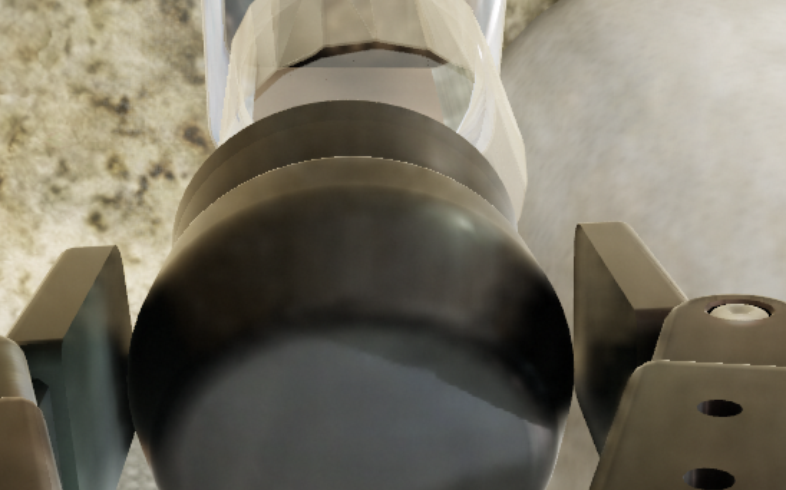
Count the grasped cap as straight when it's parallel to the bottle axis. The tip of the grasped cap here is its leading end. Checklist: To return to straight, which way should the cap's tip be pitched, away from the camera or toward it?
The tip should be pitched 2° away from the camera.
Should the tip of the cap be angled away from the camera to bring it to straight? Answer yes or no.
yes
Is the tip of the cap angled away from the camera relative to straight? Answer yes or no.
no
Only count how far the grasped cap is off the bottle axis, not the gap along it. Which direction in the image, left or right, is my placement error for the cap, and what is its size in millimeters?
Left, 4.3 mm
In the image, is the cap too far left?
Yes
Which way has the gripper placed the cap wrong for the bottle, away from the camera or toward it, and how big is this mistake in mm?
Away from the camera, 5.9 mm.
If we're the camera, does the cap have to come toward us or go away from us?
toward us
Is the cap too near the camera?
No
